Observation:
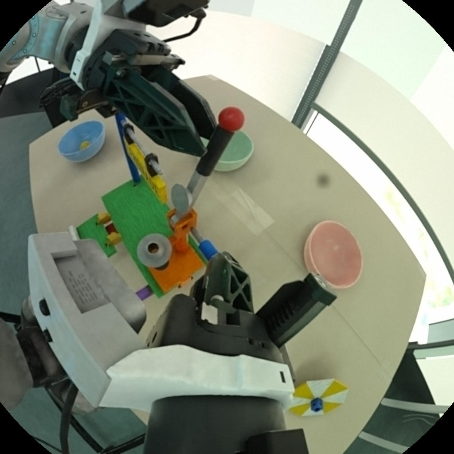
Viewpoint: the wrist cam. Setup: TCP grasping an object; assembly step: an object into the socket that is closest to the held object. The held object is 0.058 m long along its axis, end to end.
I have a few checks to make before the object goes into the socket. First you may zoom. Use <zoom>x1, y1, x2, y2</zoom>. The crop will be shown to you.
<zoom>160, 200, 260, 300</zoom>
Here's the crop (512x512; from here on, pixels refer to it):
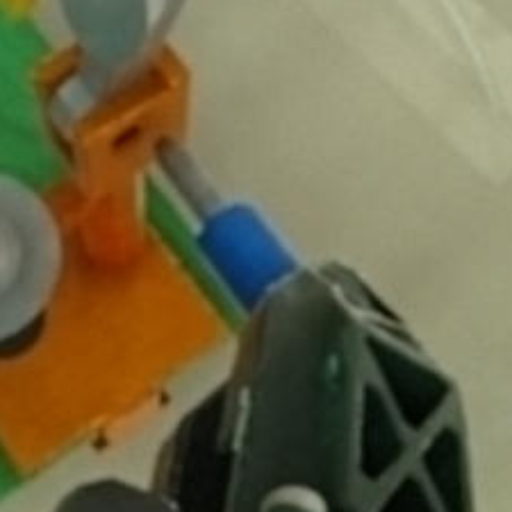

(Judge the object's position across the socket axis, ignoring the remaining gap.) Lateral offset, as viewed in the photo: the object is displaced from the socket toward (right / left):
Right

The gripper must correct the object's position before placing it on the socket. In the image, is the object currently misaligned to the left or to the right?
To the right

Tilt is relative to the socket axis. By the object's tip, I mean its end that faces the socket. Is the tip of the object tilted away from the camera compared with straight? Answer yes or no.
yes

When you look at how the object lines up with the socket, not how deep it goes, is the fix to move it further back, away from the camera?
No

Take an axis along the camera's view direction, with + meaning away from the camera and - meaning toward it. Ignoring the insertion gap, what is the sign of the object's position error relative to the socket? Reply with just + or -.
+
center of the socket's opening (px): (126, 138)
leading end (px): (161, 142)
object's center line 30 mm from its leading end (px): (243, 251)
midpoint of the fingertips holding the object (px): (295, 323)
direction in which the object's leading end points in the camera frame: [-0.56, -0.60, 0.56]
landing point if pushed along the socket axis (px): (153, 132)
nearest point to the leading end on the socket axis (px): (135, 149)
